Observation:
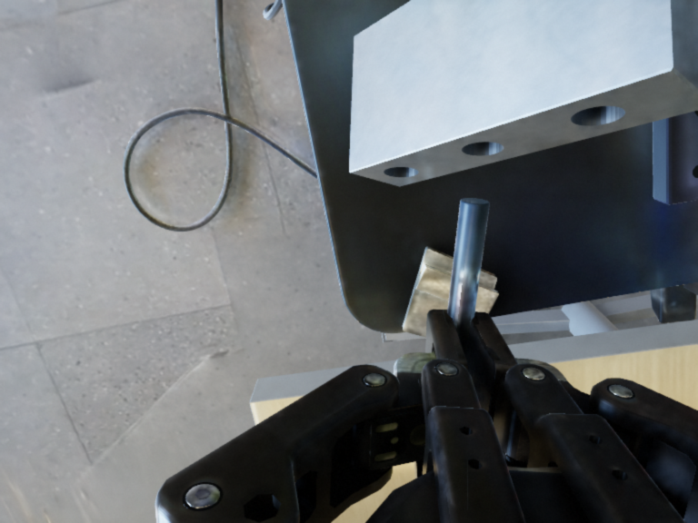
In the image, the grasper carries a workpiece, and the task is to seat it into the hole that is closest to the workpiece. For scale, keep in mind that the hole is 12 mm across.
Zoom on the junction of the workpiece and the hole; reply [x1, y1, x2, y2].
[360, 80, 560, 280]
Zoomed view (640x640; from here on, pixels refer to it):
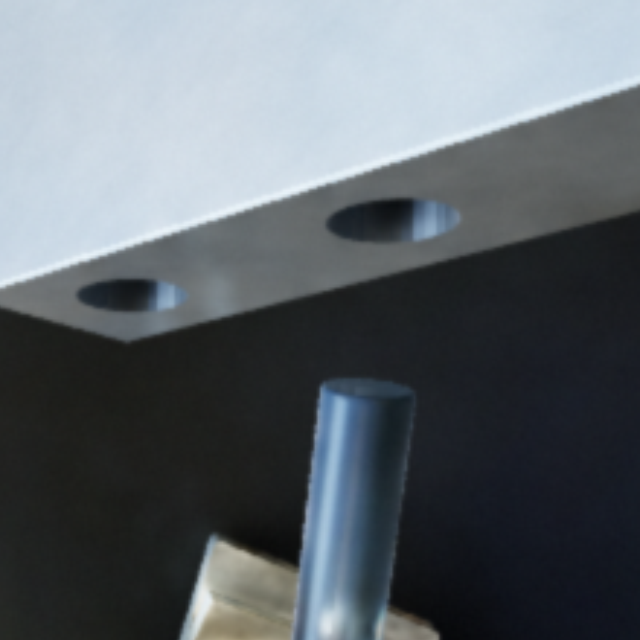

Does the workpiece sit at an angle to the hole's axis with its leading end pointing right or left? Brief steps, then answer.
Leading end at (368, 387)
20 mm back along its center line: (342, 595)
If it were straight, that would be at (367, 607)
The difference has a component of 26.1 px left
At about 11.21 px/mm, that's 26.1 / 11.21 = 2.3 mm
Its tail end leans asin(2.3 / 20) = 7° that way, so its leading end points right
Final answer: Right

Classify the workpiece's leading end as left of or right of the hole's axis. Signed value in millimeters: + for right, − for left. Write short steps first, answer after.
Leading end at (368, 387), hole at (392, 221)
Gap along the axis ≈ 16.0 mm
Pushed straight in, it lands at (370, 216)
Its miss has a component of 22.4 px left
Scale that way ≈ 11.24 px/mm
Offset = 22.4 / 11.24 = 2.0 mm
Final answer: -2.0

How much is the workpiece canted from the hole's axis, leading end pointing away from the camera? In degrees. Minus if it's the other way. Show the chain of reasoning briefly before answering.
If it were straight, the workpiece would be seen about 76° from end-on
It's seen about 102° from end-on
Its tail end leans 102 - 76 = 26° away from the camera, so its leading end points toward the camera
Final answer: -26

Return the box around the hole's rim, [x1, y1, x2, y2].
[326, 198, 460, 242]

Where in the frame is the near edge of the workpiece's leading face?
(365, 397)

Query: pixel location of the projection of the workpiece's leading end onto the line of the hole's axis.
(391, 391)
